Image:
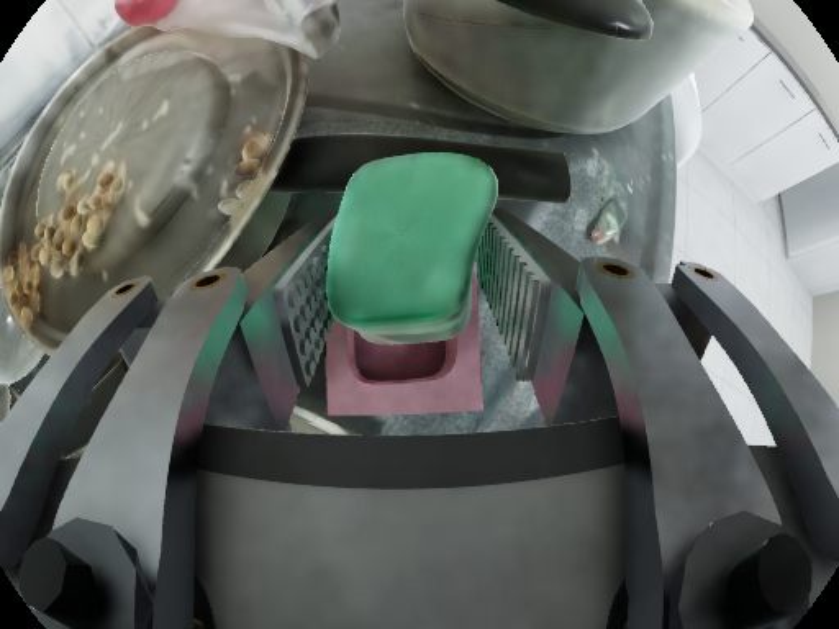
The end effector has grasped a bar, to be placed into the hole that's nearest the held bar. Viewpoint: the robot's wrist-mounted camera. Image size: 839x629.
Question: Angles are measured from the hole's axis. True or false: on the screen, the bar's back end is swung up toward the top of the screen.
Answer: False
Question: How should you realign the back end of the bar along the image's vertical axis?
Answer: Tilt it up
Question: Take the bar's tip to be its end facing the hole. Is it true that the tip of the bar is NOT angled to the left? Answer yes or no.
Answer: yes
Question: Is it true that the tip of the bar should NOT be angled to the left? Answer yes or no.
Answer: no
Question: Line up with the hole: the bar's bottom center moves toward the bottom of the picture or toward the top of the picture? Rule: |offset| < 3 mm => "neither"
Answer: Down
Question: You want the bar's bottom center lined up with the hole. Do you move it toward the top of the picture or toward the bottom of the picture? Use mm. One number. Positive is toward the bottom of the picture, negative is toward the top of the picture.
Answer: +12.5
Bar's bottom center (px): [413, 275]
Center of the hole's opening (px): [403, 319]
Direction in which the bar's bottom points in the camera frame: [-0.01, 0.11, 0.99]
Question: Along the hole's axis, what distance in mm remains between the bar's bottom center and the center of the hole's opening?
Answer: Unclear from nearly end-on: about 17 to 32 mm. A side view would settle it.
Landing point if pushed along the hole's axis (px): [409, 288]
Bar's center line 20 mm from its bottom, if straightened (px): [418, 257]
